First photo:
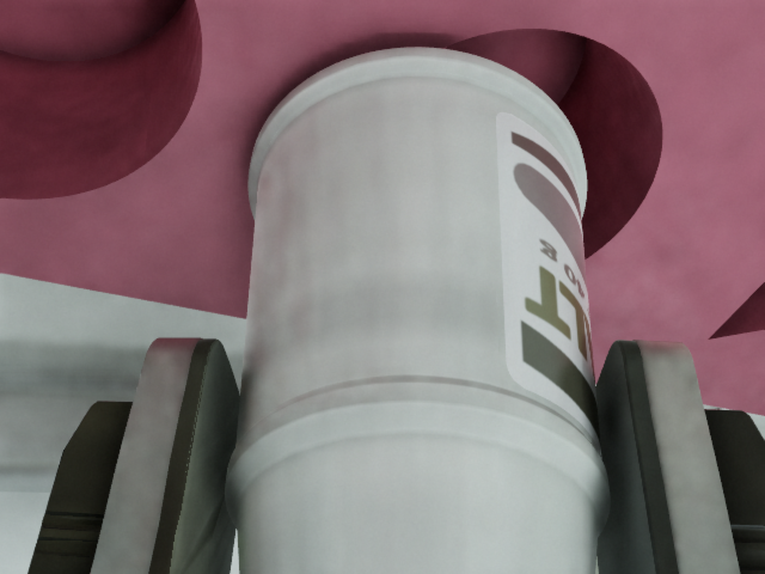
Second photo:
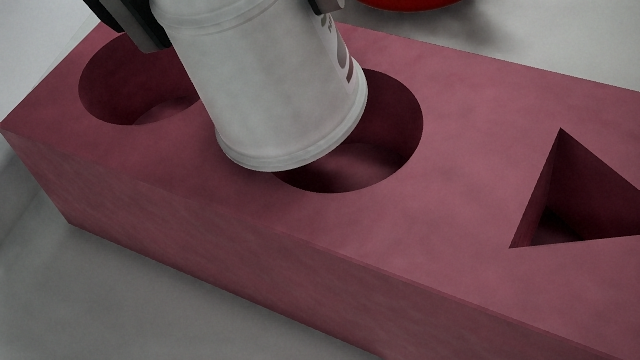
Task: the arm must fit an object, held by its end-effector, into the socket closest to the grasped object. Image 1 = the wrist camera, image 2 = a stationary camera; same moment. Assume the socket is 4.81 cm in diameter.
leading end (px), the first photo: (416, 192)
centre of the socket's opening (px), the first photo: (499, 180)
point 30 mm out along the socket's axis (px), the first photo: (556, 333)
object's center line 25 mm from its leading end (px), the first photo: (413, 330)
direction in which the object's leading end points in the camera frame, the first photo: [0.04, -0.72, 0.69]
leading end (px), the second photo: (291, 108)
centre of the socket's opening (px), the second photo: (338, 125)
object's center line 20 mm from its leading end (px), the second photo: (265, 58)
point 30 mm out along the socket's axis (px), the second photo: (323, 45)
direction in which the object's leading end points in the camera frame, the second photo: [0.31, 0.58, 0.75]
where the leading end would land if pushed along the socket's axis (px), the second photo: (294, 119)
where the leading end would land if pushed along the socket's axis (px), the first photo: (410, 171)
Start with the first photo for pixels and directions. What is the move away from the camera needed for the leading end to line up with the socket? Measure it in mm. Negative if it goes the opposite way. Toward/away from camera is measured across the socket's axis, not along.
6.8
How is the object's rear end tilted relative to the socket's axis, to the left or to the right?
left
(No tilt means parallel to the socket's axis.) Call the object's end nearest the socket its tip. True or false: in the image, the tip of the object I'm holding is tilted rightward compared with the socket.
True
